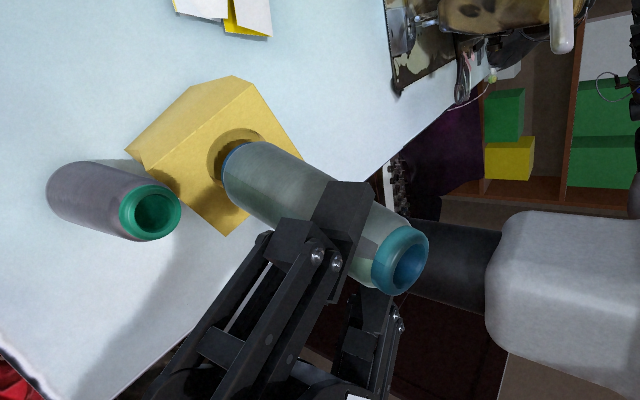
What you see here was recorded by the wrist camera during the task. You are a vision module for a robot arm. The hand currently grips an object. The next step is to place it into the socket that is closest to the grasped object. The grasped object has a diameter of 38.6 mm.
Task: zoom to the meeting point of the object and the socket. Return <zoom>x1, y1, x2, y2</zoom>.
<zoom>150, 30, 520, 400</zoom>
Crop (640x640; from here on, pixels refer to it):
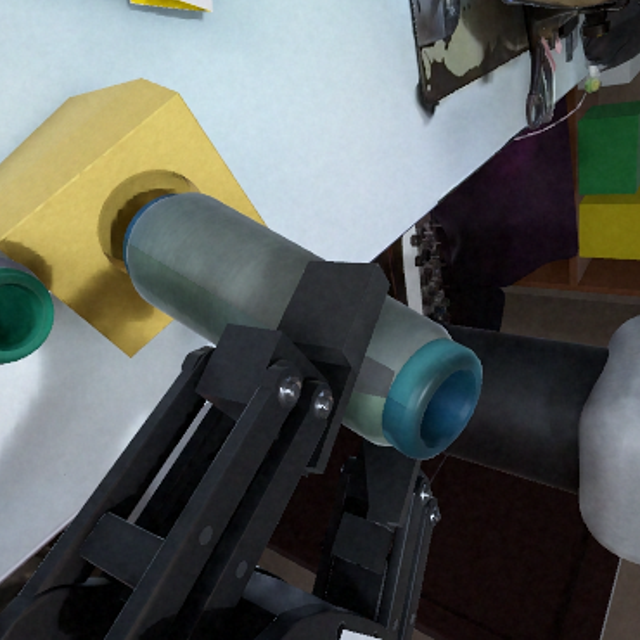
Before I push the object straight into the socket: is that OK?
Not yet. Swing the object's back end 6° left and 4° down in the image, pivoting on its leading end. Move the object 2.6 mm right and 2.6 mm down in the image. Then slide it straight in.
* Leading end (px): [174, 246]
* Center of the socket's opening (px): [156, 226]
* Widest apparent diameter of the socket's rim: 115 px
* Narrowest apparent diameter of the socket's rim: 104 px
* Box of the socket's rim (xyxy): [97, 169, 208, 278]
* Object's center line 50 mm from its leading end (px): [264, 299]
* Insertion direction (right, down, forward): [-0.54, -0.43, 0.73]
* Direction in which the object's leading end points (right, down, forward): [-0.62, -0.34, 0.70]
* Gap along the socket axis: 24.8 mm
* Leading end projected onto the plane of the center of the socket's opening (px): [148, 220]
